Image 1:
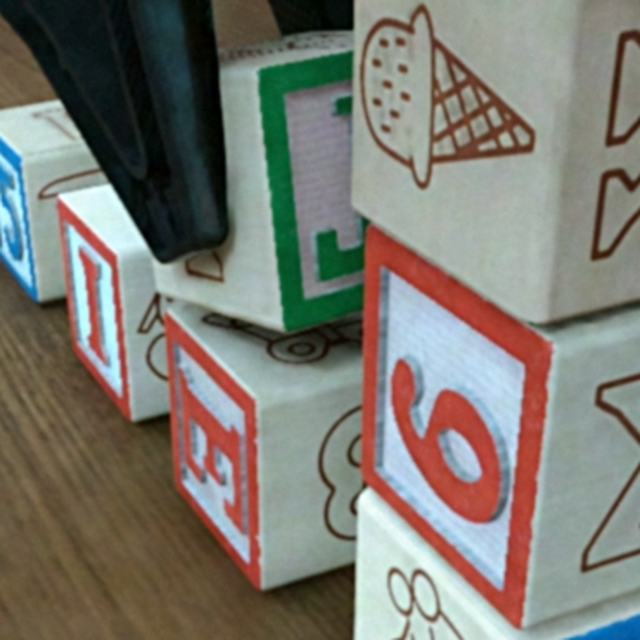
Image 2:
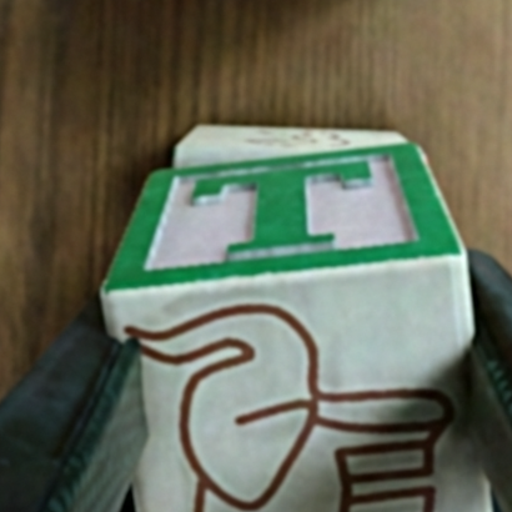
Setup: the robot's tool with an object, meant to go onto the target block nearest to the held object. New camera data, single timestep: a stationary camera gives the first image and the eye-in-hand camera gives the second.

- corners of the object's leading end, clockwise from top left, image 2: (148,169), (417,138), (444,393), (186,418)

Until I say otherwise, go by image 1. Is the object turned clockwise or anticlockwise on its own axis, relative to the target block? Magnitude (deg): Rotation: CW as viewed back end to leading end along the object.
9° anticlockwise

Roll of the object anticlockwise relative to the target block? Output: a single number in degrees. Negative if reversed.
9
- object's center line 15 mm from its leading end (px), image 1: (299,170)
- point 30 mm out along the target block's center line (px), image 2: (301,363)
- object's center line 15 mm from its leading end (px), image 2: (300,352)

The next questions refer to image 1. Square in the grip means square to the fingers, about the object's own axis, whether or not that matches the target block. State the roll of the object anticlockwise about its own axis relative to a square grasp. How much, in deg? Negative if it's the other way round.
6

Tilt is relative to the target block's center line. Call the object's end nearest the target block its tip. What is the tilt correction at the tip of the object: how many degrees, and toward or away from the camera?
10° away from the camera

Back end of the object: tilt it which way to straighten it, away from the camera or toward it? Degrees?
Toward the camera, 10°
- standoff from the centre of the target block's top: 5 mm
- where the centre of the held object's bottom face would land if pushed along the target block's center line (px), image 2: (297,271)
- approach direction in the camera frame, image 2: [0.03, 0.04, 1.00]

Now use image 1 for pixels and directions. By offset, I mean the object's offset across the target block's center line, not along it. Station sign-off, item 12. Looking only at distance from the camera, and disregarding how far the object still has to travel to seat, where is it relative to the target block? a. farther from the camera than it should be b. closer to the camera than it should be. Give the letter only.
b

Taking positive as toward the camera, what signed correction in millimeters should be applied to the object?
-1 mm
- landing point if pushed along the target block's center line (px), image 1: (311,326)

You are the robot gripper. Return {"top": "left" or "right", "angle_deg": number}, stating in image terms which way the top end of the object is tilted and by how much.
{"top": "left", "angle_deg": 5}
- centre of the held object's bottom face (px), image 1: (311,288)
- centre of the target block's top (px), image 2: (296,278)

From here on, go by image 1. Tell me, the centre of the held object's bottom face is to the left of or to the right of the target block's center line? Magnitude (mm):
0 mm
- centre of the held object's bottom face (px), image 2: (298,282)
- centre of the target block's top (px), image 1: (309,323)

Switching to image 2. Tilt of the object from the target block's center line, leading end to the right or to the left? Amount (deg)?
0°
